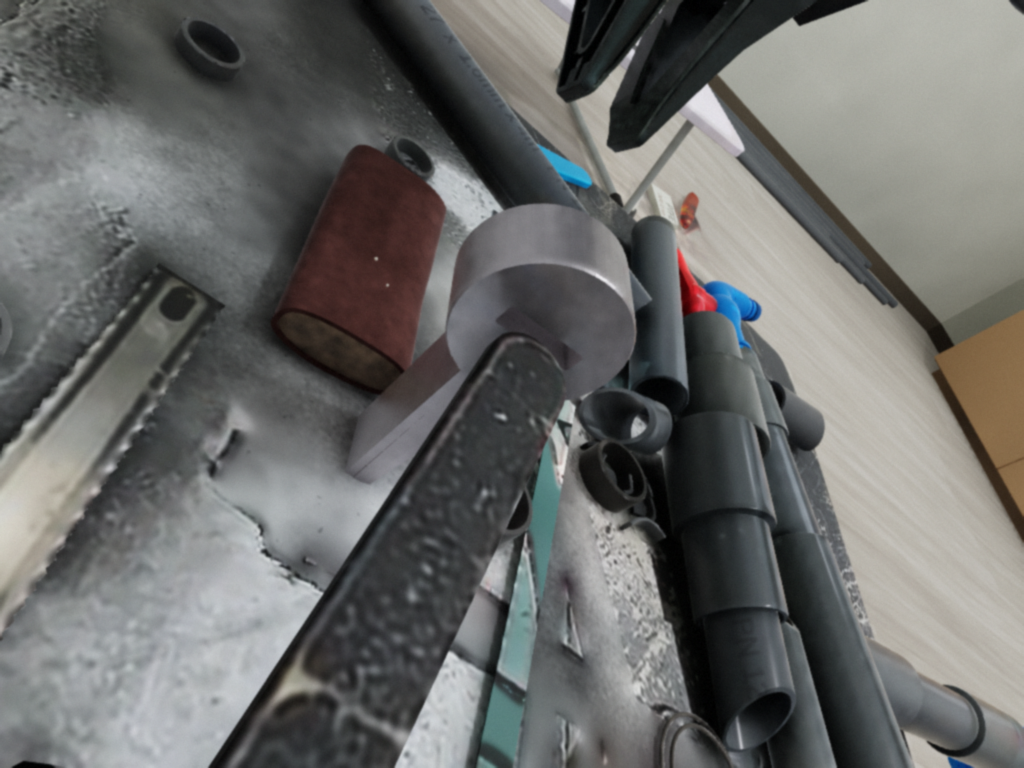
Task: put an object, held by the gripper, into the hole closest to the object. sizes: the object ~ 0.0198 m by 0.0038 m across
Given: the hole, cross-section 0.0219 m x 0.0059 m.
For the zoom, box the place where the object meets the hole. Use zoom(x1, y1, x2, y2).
zoom(270, 230, 710, 670)
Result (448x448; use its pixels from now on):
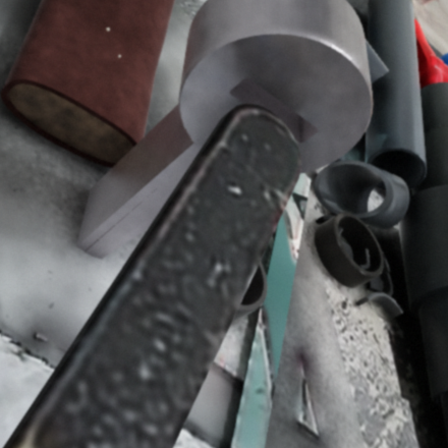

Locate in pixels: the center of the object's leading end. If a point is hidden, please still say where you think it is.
(275, 122)

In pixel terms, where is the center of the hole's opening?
(275, 111)

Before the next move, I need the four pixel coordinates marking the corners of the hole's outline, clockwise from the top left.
(228, 92), (246, 76), (320, 130), (301, 144)

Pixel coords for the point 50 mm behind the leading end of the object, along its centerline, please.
(178, 295)

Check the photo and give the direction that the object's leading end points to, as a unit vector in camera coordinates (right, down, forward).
[0.34, -0.59, 0.73]

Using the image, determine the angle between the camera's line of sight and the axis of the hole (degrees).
42 degrees

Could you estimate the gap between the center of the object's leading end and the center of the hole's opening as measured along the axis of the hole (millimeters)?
3 mm

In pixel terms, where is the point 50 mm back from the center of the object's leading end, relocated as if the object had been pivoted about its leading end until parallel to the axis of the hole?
(273, 331)

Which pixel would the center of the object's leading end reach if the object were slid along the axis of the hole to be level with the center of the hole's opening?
(275, 112)

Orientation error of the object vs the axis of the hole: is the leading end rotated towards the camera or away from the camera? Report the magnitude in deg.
away, 7 degrees

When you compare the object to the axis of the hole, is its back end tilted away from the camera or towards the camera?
towards

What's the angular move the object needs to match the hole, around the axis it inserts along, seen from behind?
3 degrees clockwise

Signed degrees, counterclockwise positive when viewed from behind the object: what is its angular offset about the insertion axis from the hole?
+3

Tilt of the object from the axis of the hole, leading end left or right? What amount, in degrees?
right, 18 degrees

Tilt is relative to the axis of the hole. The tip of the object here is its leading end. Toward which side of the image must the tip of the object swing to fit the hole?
Left

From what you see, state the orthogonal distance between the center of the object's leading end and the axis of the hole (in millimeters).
0 mm
